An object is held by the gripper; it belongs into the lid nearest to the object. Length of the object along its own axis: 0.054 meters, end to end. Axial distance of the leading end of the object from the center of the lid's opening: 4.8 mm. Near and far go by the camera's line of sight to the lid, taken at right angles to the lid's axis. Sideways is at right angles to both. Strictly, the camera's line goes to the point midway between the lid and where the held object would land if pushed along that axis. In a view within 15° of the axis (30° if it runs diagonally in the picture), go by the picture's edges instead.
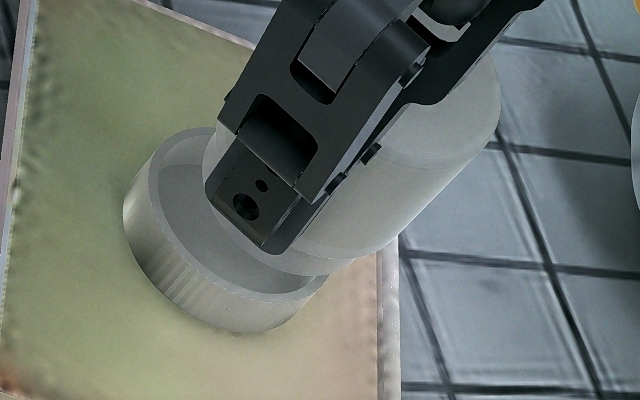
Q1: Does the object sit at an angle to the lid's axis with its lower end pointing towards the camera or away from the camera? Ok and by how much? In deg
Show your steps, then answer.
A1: If it were straight, the object would be seen about 50° from end-on
It's seen about 42° from end-on
Its rear end leans 50 - 42 = 8° towards the camera, so its lower end points away from the camera
Answer: 8 deg away
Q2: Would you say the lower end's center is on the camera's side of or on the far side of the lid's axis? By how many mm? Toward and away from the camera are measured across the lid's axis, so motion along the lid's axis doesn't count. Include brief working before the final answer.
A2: Lower end at (288, 192), lid at (243, 212)
Gap along the axis ≈ 4.8 mm
Pushed straight in, it lands at (277, 205)
Its miss has a component of 28.0 px away from the camera
Scale that way ≈ 2.99 px/mm
Offset = 28.0 / 2.99 = 9.4 mm
Answer: 9.4 mm to the far side
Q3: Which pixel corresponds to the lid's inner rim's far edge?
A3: (284, 165)
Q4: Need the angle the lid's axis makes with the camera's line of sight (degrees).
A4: 49
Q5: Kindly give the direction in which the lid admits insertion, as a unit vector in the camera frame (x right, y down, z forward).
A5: [-0.51, 0.57, 0.64]
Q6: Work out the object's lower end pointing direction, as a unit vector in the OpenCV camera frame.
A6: [-0.46, 0.50, 0.74]
